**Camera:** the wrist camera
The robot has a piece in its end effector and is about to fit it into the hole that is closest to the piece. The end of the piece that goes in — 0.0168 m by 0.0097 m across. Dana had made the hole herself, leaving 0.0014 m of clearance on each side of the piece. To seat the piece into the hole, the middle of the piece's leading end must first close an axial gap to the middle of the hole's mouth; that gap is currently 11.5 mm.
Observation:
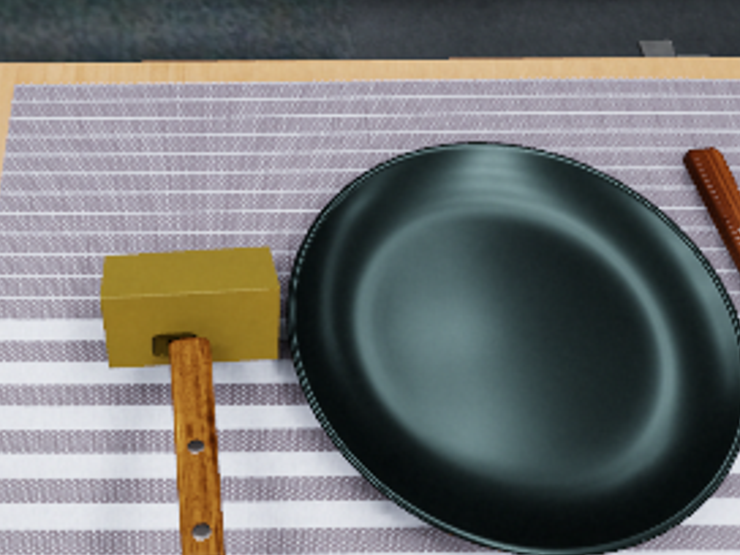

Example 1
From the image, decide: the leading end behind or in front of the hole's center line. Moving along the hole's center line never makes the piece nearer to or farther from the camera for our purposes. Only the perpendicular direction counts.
in front

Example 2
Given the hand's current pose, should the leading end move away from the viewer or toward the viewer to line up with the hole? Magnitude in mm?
8.9 mm away

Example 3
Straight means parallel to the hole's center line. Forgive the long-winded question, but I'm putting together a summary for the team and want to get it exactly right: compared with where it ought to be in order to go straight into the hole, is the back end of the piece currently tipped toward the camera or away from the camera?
Away

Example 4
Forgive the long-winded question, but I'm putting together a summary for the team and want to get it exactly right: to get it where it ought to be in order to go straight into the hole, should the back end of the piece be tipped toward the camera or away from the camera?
Toward

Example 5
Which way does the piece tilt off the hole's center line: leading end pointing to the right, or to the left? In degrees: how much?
1° left

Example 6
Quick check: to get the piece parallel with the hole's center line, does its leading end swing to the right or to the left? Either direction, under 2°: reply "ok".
ok

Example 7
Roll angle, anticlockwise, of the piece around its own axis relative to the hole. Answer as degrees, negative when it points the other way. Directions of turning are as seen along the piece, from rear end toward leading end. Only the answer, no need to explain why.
3

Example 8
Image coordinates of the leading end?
(189, 343)

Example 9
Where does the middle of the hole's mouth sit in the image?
(174, 345)

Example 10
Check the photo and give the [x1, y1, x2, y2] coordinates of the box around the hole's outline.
[151, 332, 198, 357]

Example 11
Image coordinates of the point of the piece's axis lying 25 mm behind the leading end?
(192, 388)

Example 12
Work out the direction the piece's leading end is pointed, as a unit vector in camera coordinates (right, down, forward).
[-0.05, -0.66, 0.75]

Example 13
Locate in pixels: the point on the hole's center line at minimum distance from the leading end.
(175, 361)

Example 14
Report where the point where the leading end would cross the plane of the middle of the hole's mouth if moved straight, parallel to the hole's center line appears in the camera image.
(188, 327)
